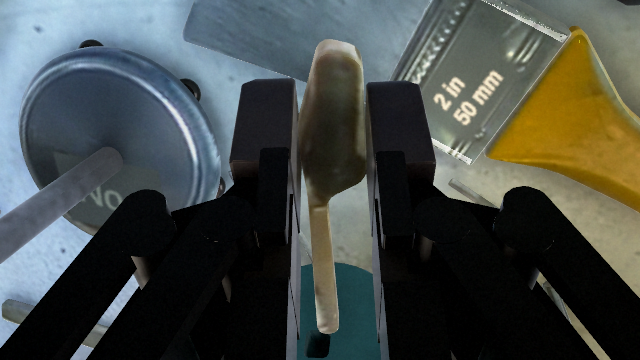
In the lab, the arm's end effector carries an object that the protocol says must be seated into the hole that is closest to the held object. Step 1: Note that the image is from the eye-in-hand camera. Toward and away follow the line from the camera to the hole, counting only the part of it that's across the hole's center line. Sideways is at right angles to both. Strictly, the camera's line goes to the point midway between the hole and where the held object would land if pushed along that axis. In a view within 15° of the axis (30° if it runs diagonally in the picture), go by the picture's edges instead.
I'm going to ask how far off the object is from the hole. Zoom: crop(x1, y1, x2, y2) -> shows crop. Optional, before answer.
crop(260, 130, 490, 360)
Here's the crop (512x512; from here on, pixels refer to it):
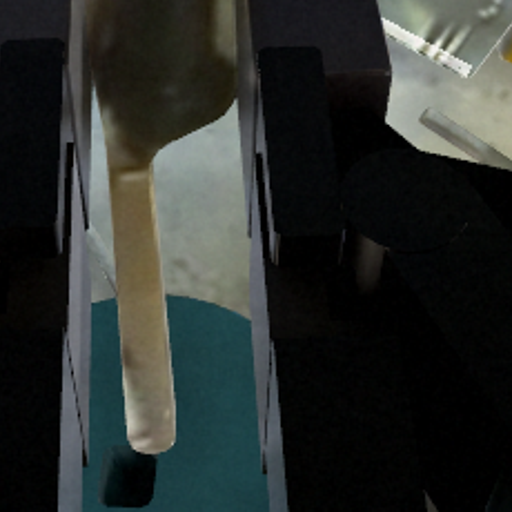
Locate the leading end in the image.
x=152, y=434
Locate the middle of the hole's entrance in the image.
x=127, y=476
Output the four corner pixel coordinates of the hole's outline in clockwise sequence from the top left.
x=104, y=444, x=158, y=446, x=151, y=508, x=95, y=506
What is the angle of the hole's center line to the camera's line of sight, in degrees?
26 degrees
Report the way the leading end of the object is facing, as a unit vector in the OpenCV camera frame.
[0.06, 0.79, 0.62]
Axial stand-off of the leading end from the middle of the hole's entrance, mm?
30.2 mm
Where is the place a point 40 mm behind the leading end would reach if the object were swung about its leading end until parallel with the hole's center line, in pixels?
x=37, y=216
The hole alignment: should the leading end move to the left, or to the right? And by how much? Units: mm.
Left, 4.6 mm
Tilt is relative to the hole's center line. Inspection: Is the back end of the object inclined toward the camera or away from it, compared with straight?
The back end is inclined 8° away from the camera.
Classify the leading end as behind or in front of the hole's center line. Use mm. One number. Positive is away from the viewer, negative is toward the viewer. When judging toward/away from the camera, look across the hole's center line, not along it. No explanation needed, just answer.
-12.4
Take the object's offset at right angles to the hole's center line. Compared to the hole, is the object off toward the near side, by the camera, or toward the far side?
Toward the near side, 12.4 mm.
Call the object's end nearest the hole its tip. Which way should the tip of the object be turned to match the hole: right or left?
Right
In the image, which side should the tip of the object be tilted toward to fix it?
Right
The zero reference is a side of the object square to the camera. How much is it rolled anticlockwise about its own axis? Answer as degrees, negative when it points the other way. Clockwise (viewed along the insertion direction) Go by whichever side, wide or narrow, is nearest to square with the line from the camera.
-3
